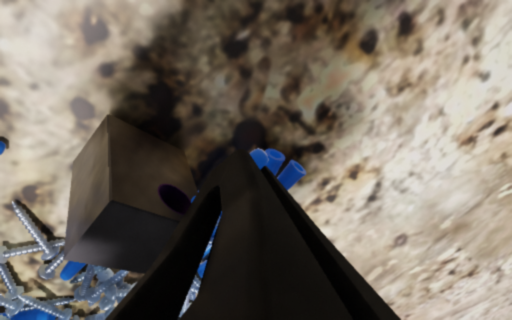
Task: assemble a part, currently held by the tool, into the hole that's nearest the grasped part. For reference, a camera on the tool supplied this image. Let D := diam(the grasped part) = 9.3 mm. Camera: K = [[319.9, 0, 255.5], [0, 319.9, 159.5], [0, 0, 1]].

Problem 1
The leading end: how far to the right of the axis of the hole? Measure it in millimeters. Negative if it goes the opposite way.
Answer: 8.3
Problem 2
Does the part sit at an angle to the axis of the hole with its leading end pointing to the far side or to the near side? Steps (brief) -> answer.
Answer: Leading end at (202, 208)
20 mm back along its center line: (245, 169)
If it were straight, that would be at (242, 165)
The difference has a component of 0.9 px to the near side
At about 1.01 px/mm, that's 0.9 / 1.01 = 0.9 mm
Its back end leans asin(0.9 / 20) = 3° that way, so its leading end points to the far side
So: far side
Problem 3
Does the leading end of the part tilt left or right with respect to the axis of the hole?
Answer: left
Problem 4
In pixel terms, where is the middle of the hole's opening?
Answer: (176, 198)
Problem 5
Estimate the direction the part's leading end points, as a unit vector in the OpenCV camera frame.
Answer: [-0.71, 0.63, 0.30]
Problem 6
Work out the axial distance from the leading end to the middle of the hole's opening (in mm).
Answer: 3.0
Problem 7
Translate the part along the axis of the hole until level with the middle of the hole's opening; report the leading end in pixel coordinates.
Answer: (196, 214)
